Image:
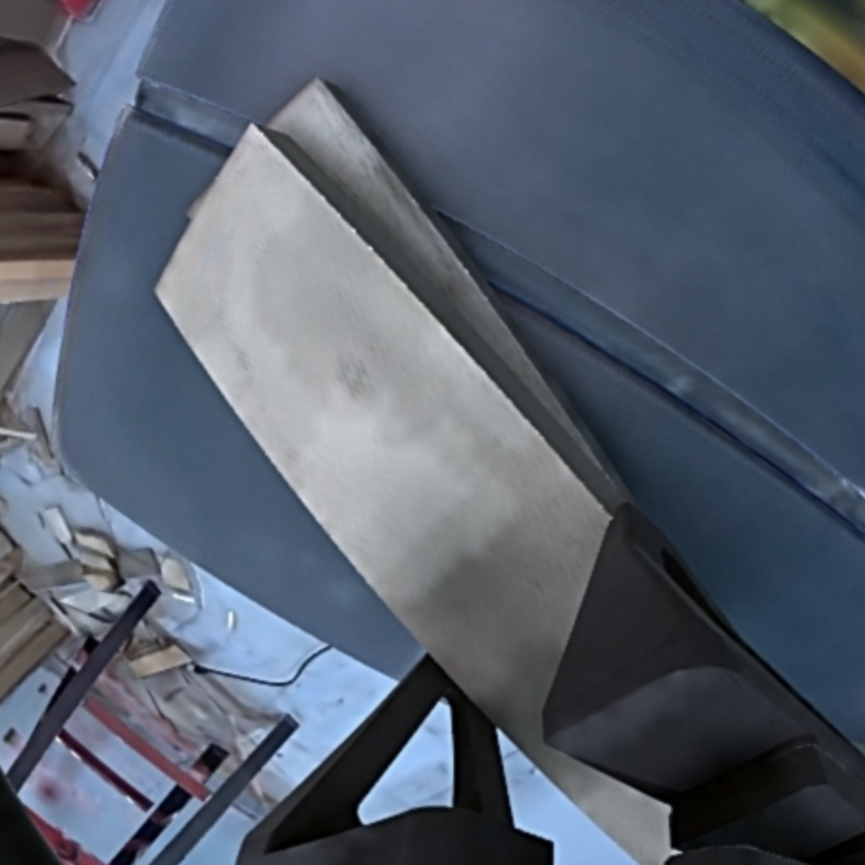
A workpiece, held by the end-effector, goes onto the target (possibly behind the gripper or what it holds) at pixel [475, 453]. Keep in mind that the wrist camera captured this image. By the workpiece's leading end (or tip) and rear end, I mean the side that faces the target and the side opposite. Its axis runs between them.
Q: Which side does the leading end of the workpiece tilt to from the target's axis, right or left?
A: Right
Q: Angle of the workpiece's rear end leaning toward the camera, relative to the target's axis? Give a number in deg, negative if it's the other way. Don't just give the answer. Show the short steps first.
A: Leading end at (493, 524)
10 mm back along its center line: (478, 538)
If it were straight, that would be at (487, 546)
The difference has a component of 3.8 px toward the camera
At about 3.47 px/mm, that's 3.8 / 3.47 = 1.1 mm
Its rear end leans asin(1.1 / 10) = 6° that way, so its leading end points away from the camera
So: +6
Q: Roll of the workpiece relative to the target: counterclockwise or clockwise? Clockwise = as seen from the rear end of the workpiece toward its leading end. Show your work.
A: Across its leading end, its midline runs from (235, 216) to (754, 816)
Matched to the target, that would run from (281, 157) to (684, 839)
So it's rolled about 12° counterclockwise
So: Counterclockwise
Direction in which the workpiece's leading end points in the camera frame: [0.36, -0.22, 0.91]
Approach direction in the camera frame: [0.13, -0.41, 0.90]
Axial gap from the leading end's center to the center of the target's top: 36.8 mm
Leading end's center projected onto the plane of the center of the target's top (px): (507, 463)
